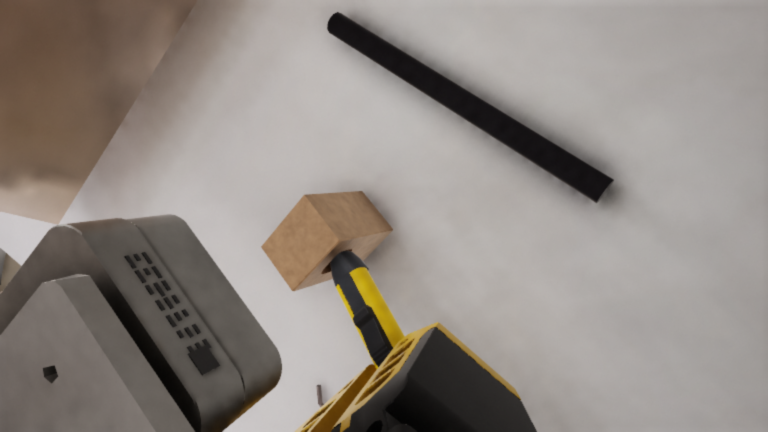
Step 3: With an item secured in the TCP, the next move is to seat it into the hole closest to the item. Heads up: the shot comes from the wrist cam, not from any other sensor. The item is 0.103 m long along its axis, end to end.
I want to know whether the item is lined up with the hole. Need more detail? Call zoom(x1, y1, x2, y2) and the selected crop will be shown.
zoom(270, 210, 450, 390)
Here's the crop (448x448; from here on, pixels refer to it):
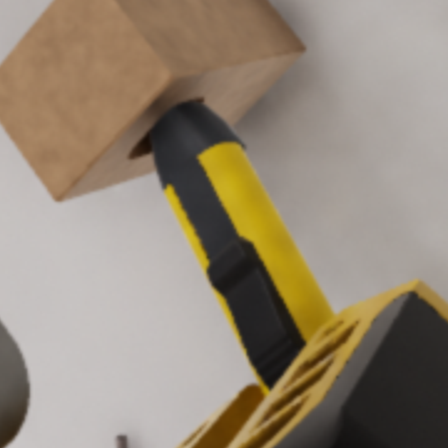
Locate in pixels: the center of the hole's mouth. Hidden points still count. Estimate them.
(166, 128)
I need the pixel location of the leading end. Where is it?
(176, 117)
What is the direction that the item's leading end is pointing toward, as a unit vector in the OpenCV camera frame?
[-0.46, -0.76, 0.46]
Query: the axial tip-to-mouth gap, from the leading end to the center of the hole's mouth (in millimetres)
2 mm
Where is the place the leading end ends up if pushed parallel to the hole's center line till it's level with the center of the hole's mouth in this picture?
(168, 106)
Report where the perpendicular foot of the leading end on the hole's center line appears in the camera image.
(173, 138)
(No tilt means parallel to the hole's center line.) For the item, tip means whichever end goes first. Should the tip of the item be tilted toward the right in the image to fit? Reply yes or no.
no
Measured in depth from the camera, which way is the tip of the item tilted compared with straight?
Away from the camera
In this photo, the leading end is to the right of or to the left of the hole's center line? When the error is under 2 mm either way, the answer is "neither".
Right
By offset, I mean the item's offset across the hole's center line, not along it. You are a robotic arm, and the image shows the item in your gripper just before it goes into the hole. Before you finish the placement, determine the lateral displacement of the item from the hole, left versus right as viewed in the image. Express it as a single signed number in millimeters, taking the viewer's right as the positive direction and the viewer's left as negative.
+3 mm
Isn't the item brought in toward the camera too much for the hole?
Yes
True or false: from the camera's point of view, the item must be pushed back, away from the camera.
True
